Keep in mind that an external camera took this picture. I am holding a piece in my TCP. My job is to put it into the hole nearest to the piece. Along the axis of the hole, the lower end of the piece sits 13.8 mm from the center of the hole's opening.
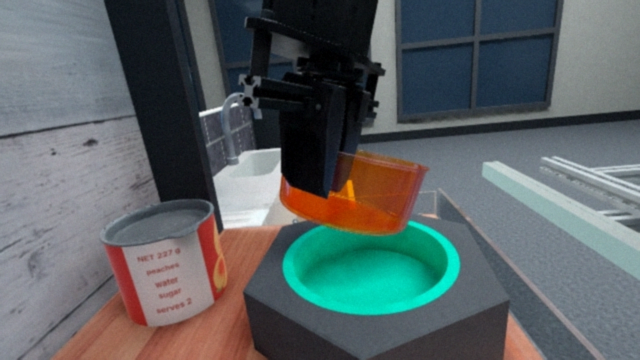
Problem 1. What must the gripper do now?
Swing the piece's rear end 16.9° left and 10.3° towards the camera, pivoting on its leading end. Move the piece 13.4 mm right and 24.2 mm towards the camera. Then guide it straight in.
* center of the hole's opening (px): (367, 252)
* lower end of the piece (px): (341, 213)
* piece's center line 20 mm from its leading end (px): (348, 182)
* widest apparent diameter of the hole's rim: 155 px
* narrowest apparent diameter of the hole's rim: 86 px
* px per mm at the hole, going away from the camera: 1.0
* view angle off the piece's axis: 75.9°
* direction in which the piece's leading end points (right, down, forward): [-0.21, 0.97, 0.16]
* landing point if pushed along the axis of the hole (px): (343, 233)
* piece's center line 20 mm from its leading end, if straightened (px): (338, 182)
